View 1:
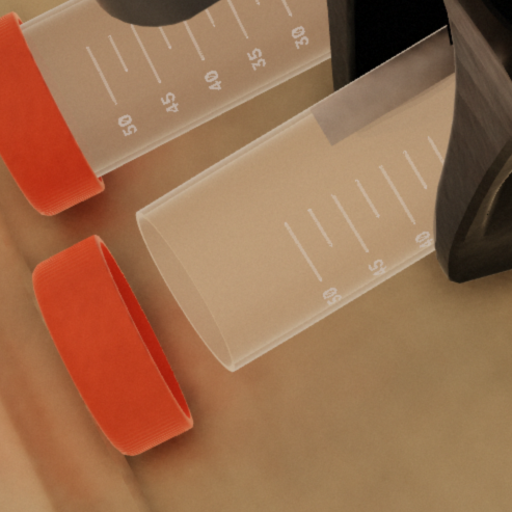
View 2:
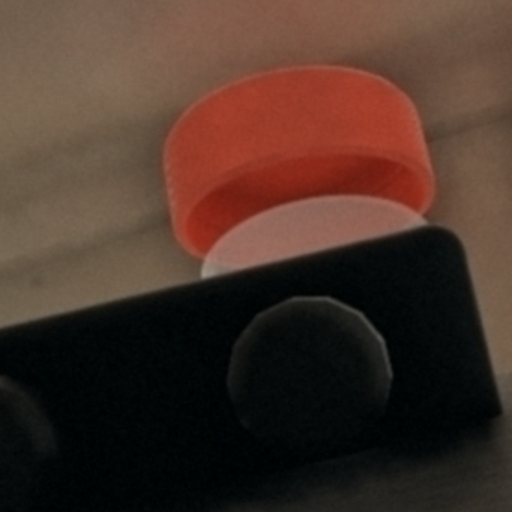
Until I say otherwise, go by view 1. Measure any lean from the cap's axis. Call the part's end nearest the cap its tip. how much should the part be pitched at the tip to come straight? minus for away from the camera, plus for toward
+6°

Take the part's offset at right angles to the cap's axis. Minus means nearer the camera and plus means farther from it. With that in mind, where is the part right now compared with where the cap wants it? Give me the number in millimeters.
-2.9 mm

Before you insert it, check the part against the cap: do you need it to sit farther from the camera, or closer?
Farther

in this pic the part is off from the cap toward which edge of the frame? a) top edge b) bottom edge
a

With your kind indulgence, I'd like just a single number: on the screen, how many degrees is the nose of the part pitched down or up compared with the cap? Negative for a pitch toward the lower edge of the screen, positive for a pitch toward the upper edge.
-4°

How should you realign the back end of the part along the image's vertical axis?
Tilt it down

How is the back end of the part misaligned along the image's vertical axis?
Tilted up
